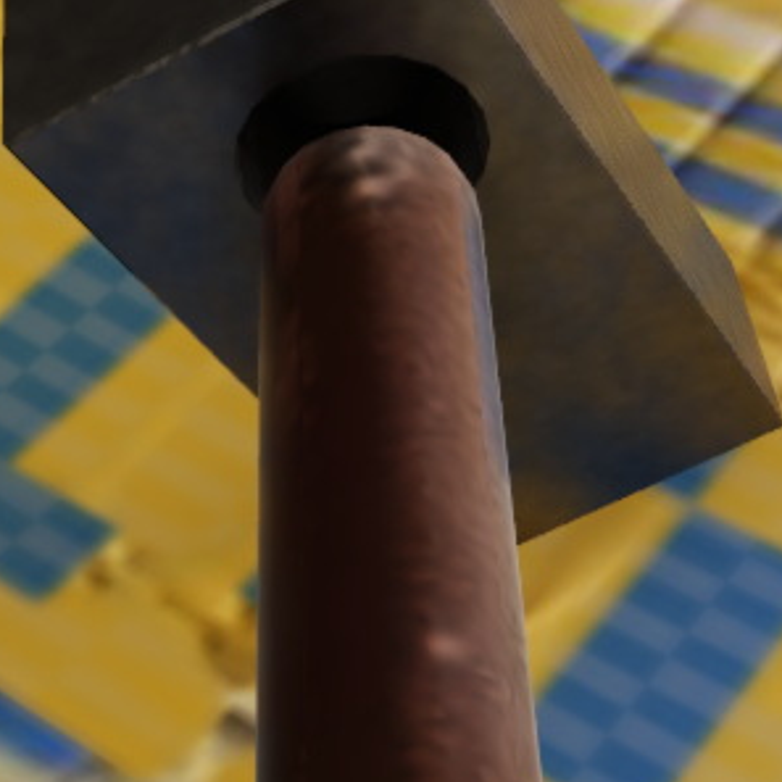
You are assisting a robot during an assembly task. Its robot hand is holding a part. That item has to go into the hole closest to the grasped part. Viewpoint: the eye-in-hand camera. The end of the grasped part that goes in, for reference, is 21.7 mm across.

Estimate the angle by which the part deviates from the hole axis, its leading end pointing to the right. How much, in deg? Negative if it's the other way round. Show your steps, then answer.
Leading end at x=369, y=204
50 mm back along its center line: x=388, y=583
If it were straight, that would be at x=436, y=604
The difference has a component of 43.5 px to the left
At about 11.89 px/mm, that's 43.5 / 11.89 = 3.7 mm
Its tail end leans asin(3.7 / 50) = 4° that way, so its leading end points to the right
=> 4
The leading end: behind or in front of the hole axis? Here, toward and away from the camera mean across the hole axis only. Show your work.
Leading end at x=369, y=204, hole at x=362, y=154
Gap along the axis ≈ 2.4 mm
Pushed straight in, it lands at x=367, y=189
Its miss has a component of 34.4 px away from the viewer
Scale that way ≈ 7.31 px/mm
Offset = 34.4 / 7.31 = 4.7 mm
=> Behind
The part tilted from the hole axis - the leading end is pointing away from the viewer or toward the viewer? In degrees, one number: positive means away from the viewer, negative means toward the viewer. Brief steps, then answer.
If it were straight, the part would be seen about 43° from end-on
It's seen about 39° from end-on
Its tail end leans 43 - 39 = 4° toward the viewer, so its leading end points away from the viewer
=> 4
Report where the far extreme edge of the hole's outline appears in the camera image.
x=378, y=245
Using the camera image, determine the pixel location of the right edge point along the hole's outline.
x=490, y=134
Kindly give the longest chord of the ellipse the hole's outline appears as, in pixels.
256
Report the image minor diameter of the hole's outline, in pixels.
189
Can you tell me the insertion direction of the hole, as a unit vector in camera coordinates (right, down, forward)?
[-0.15, -0.70, 0.70]
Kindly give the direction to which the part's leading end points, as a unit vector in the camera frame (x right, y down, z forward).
[-0.07, -0.66, 0.75]
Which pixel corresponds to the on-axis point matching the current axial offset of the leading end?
x=365, y=170
